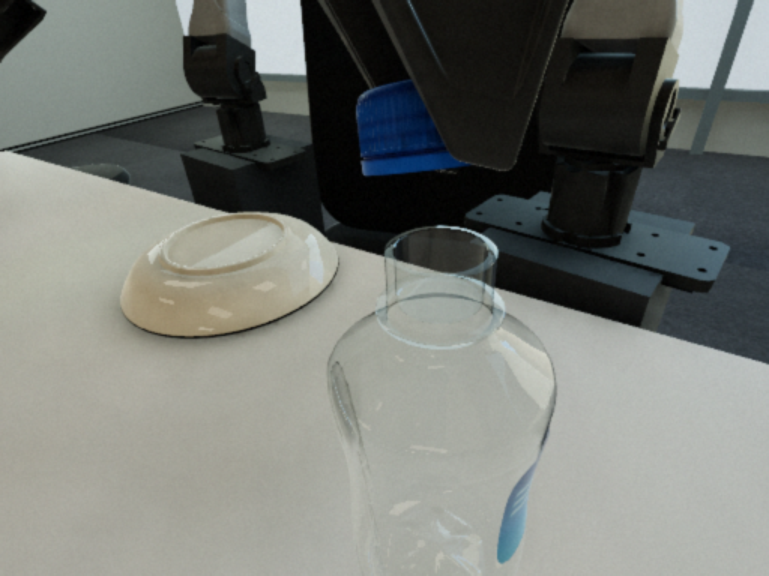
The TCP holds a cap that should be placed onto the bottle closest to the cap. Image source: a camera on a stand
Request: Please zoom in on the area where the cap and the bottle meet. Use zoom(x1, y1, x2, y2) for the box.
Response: zoom(310, 0, 590, 280)
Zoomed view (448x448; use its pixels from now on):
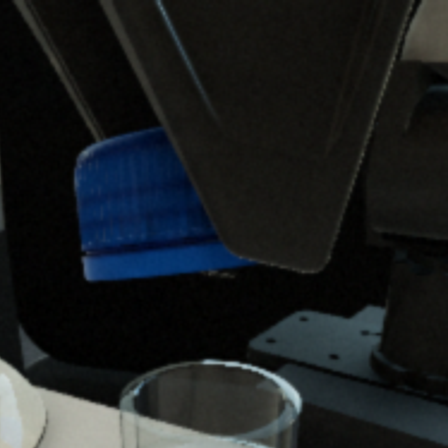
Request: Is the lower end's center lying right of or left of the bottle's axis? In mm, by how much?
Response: Left, 1.7 mm
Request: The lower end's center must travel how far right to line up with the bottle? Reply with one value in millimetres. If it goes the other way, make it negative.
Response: +1.7
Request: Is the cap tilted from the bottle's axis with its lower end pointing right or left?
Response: Right
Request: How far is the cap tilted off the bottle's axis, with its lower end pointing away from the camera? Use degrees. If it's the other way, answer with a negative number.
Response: -16.1
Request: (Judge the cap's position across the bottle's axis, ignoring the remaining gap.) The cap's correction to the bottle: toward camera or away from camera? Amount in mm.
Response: Toward camera, 5.3 mm.
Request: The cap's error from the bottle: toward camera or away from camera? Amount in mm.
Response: Away from camera, 5.3 mm.
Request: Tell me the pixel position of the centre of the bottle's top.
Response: (208, 397)
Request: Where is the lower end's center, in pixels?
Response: (198, 266)
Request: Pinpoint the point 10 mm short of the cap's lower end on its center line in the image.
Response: (192, 191)
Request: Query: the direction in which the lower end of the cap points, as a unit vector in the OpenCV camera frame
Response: [0.11, 0.95, 0.28]
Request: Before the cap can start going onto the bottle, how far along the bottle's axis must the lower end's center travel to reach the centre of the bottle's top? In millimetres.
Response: 18.0 mm
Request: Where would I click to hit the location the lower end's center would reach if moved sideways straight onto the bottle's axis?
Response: (210, 279)
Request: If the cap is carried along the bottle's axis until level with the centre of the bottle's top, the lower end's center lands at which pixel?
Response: (197, 381)
